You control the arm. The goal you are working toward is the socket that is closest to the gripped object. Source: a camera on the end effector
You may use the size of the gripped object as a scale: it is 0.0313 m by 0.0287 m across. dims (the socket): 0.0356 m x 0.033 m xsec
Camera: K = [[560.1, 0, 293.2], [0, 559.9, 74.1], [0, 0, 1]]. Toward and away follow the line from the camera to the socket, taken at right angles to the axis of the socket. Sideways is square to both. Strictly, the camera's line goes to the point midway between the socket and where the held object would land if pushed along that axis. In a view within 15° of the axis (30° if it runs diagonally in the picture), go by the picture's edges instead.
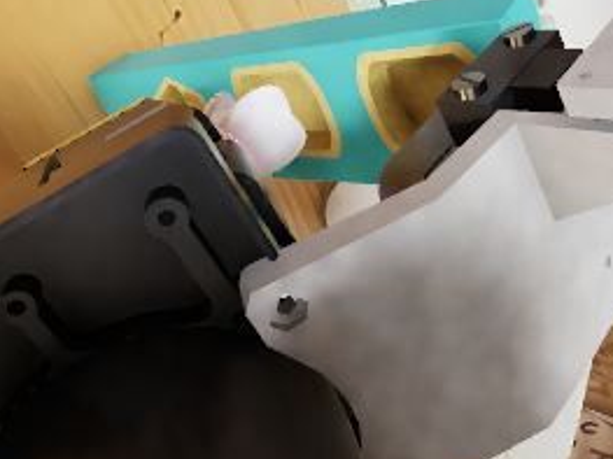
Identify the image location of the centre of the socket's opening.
[284, 112]
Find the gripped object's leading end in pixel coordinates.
[266, 113]
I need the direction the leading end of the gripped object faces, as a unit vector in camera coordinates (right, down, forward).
[0.58, -0.55, 0.60]
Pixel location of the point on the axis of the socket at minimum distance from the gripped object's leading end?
[276, 119]
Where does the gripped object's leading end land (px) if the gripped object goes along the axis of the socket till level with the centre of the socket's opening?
[274, 106]
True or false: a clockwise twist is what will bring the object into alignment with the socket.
True
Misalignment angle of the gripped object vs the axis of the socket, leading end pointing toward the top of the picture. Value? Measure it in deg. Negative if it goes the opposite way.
1
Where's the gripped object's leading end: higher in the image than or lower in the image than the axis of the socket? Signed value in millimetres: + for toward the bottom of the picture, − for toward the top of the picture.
-4.1
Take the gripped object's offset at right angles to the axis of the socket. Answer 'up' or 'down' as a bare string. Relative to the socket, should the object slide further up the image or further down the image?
down
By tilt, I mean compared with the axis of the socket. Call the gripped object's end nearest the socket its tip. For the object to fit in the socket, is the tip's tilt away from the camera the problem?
No
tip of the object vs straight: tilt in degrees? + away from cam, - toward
-5°
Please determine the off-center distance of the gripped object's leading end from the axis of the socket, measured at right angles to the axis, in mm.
4.5 mm
